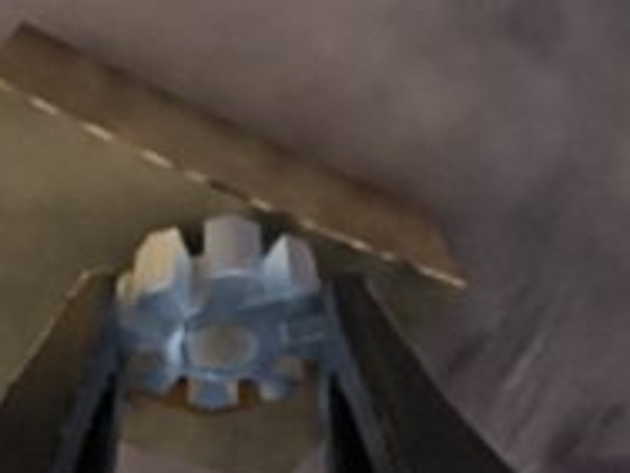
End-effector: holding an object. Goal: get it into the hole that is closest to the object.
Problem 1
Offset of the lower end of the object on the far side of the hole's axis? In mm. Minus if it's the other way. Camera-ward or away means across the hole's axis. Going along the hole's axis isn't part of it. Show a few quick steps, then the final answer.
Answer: Leading end at (221, 291), hole at (214, 350)
Gap along the axis ≈ 4.1 mm
Pushed straight in, it lands at (221, 275)
Its miss has a component of 74.1 px closer to the camera
Scale that way ≈ 4.32 px/mm
Offset = 74.1 / 4.32 = 17.2 mm
So: -17.2
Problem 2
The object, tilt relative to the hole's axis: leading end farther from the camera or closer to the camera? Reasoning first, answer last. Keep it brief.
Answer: If it were straight, the object would be seen about 39° from end-on
It's seen about 46° from end-on
Its rear end leans 46 - 39 = 7° farther from the camera, so its leading end points closer to the camera
So: closer
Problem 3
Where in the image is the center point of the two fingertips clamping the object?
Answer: (222, 298)
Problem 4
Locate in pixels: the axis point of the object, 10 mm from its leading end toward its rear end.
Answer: (222, 338)
